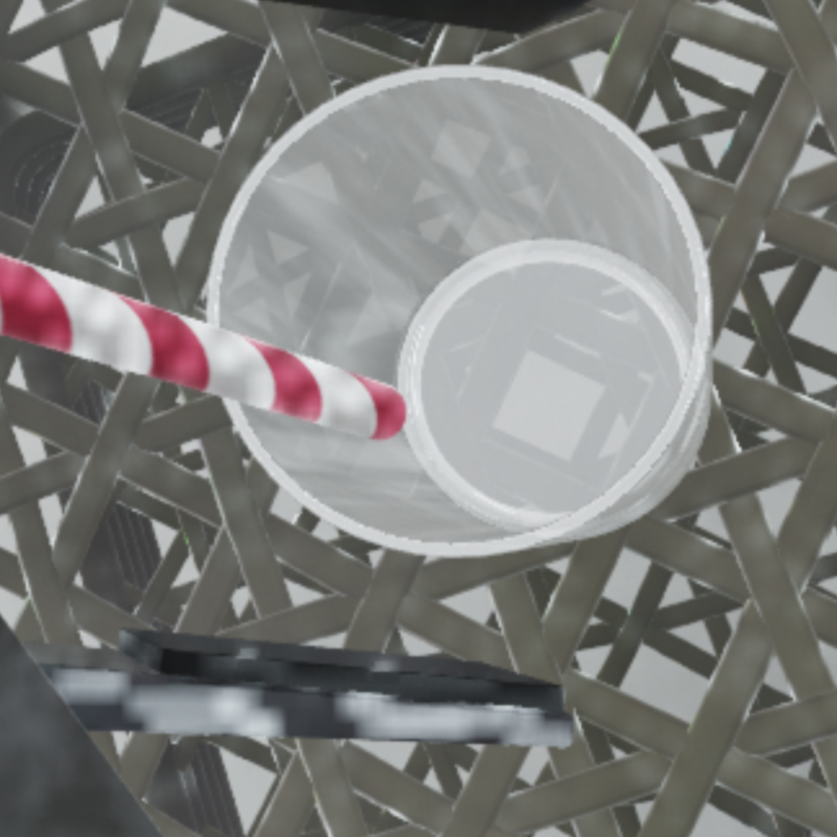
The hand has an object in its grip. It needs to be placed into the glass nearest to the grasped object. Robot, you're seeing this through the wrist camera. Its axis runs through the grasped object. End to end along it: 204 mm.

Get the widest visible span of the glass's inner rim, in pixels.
477 px
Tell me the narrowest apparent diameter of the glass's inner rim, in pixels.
455 px
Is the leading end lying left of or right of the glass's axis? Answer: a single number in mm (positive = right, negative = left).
-8
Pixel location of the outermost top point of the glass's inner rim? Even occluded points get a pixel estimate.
(437, 77)
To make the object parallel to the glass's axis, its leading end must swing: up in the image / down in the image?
Up
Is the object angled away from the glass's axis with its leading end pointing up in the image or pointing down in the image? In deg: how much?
Down, 5°
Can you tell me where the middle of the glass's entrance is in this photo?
(446, 305)
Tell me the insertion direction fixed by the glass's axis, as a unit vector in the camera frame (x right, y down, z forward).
[0.37, 0.15, 0.92]
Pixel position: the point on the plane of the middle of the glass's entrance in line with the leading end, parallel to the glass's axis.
(384, 413)
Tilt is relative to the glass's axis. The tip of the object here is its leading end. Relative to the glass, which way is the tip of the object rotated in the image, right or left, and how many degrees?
Right, 15 degrees
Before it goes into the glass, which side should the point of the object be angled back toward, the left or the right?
It should be angled back toward the left.
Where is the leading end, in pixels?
(380, 412)
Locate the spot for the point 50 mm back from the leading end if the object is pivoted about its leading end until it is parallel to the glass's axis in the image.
(282, 375)
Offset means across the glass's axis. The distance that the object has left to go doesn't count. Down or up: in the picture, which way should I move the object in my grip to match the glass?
up
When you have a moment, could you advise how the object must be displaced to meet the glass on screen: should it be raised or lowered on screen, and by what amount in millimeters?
Raised, 12 mm
